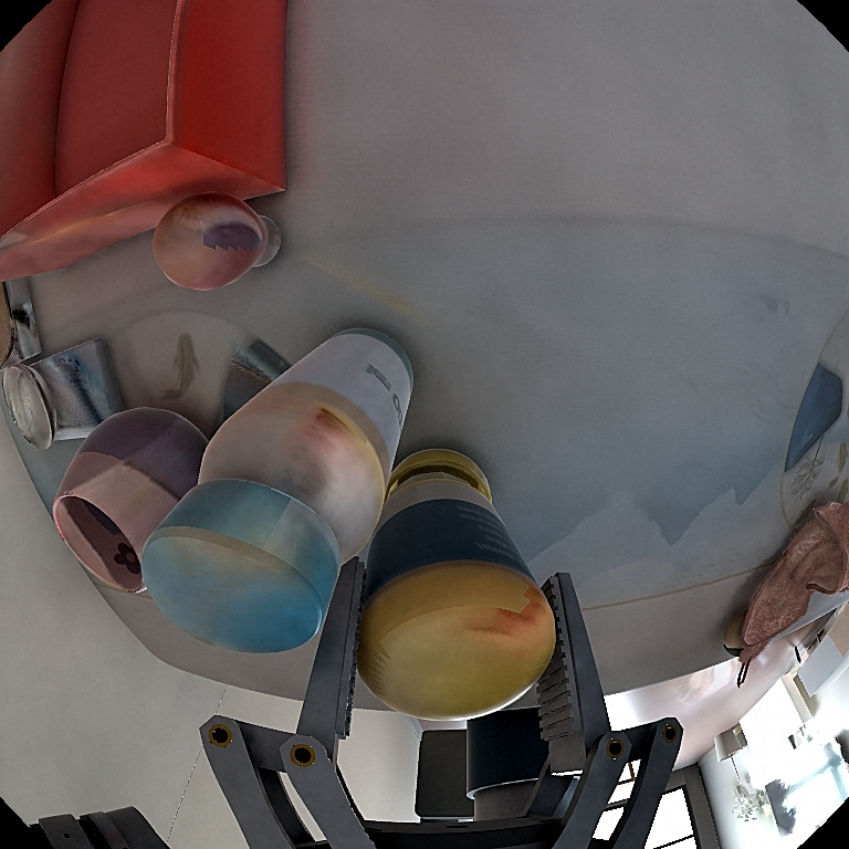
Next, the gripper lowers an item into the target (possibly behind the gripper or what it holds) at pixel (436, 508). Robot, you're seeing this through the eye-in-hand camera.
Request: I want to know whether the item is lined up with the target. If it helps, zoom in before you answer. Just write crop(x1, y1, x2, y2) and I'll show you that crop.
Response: crop(300, 390, 750, 840)
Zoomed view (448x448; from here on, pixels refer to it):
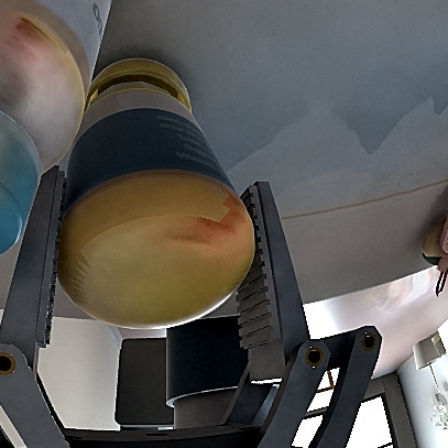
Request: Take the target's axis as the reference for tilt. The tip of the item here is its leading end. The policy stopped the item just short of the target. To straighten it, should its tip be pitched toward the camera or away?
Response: Its tip should be pitched toward the camera.
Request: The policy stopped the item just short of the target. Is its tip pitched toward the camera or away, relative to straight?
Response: Its tip is pitched away from the camera.
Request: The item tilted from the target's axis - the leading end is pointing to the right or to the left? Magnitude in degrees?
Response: Left, 6°
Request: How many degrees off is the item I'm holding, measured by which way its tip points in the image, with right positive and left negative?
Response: -6°
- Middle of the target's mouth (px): (136, 117)
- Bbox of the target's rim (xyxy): [87, 74, 186, 154]
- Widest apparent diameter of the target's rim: 100 px
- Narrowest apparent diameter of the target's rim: 79 px
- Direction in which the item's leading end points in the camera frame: [-0.05, -0.20, 0.98]
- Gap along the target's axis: 12.9 mm
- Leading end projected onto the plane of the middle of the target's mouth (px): (133, 114)
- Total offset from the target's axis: 2.5 mm
